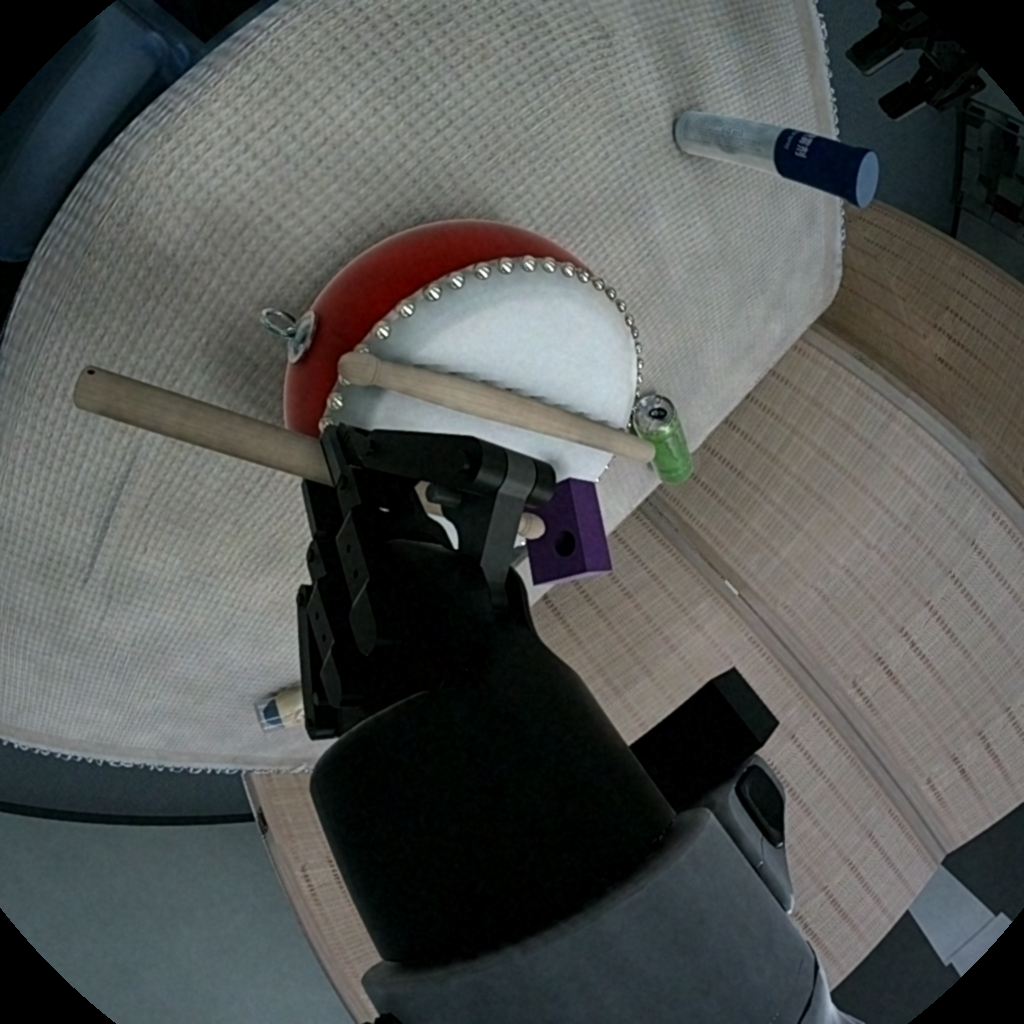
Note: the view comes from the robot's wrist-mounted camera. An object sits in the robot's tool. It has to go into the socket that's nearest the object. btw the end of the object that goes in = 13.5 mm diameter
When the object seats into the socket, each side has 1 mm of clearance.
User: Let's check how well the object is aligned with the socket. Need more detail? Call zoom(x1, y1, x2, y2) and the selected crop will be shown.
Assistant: zoom(510, 480, 610, 580)
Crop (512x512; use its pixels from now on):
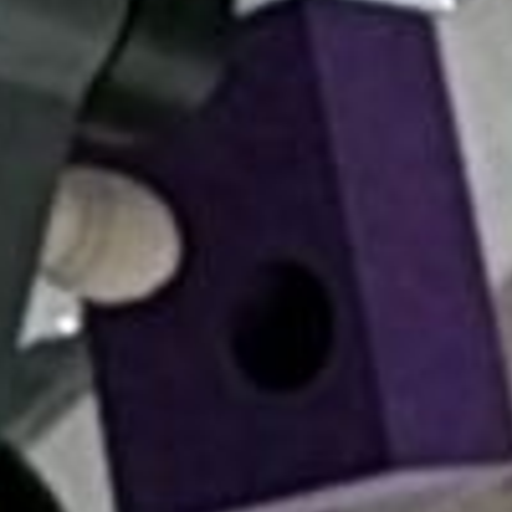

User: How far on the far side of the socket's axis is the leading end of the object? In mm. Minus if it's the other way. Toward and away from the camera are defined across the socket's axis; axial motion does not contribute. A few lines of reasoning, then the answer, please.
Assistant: Leading end at (162, 255), socket at (279, 325)
Gap along the axis ≈ 19.2 mm
Pushed straight in, it lands at (273, 260)
Its miss has a component of 8.3 px farther from the camera
Scale that way ≈ 6.72 px/mm
Offset = 8.3 / 6.72 = 1.2 mm
Answer: +1.2

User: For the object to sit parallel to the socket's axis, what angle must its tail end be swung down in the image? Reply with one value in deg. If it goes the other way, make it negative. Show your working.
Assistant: Leading end at (162, 255)
10 mm back along its center line: (95, 235)
If it were straight, that would be at (99, 252)
The difference has a component of 17.4 px up in the image
At about 9.41 px/mm, that's 17.4 / 9.41 = 1.8 mm
Its tail end leans asin(1.8 / 10) = 10° that way, so its leading end points down in the image
Answer: +10

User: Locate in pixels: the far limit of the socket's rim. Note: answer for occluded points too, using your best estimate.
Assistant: (228, 323)

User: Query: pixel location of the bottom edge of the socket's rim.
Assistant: (277, 393)

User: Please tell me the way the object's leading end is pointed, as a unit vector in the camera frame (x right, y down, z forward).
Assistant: [0.76, 0.24, 0.61]

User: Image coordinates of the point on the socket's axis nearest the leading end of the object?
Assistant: (168, 324)

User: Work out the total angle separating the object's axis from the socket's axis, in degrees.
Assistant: 12°
